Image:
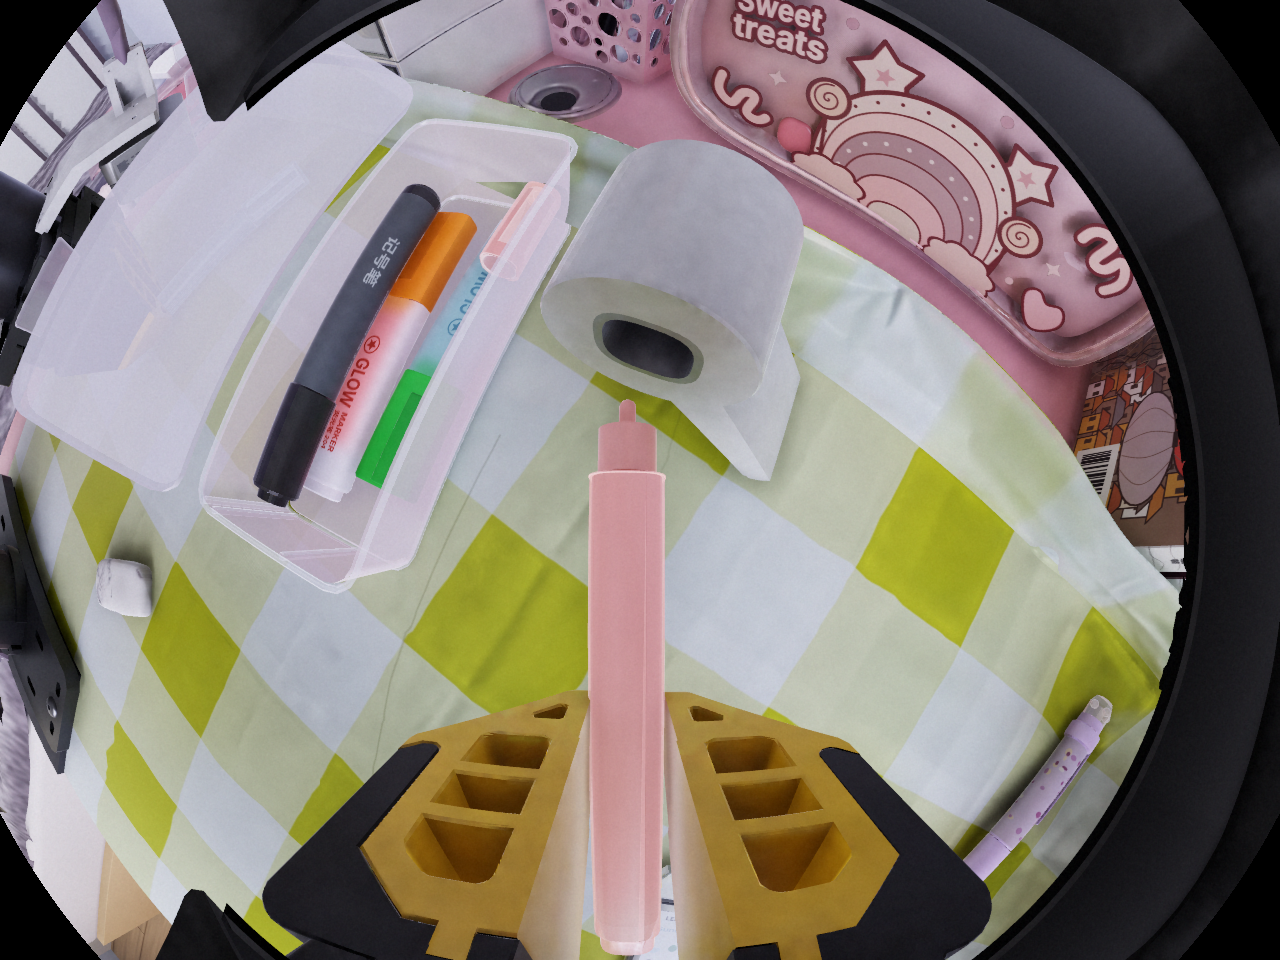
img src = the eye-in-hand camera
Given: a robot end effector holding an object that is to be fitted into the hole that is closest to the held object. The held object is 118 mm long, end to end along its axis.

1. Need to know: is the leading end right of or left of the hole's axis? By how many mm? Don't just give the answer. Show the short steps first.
Leading end at [627, 399], hole at [646, 350]
Gap along the axis ≈ 11.2 mm
Pushed straight in, it lands at [647, 353]
Its miss has a component of 1.2 px right
Scale that way ≈ 4.87 px/mm
Offset = 1.2 / 4.87 = 0.2 mm
So: right, 0.2 mm

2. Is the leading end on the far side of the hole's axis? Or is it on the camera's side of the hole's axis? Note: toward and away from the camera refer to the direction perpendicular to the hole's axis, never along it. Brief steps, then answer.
Leading end at [627, 399], hole at [646, 350]
Gap along the axis ≈ 11.2 mm
Pushed straight in, it lands at [647, 353]
Its miss has a component of 1.9 px away from the camera
Scale that way ≈ 2.05 px/mm
Offset = 1.9 / 2.05 = 0.9 mm
So: far side

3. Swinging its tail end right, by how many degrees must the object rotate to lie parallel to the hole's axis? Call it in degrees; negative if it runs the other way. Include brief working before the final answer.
Leading end at [627, 399]
50 mm back along its center line: [626, 658]
If it were straight, that would be at [532, 639]
The difference has a component of 93.7 px right
At about 5.37 px/mm, that's 93.7 / 5.37 = 17.4 mm
Its tail end leans asin(17.4 / 50) = 20° that way, so its leading end points left
So: -20
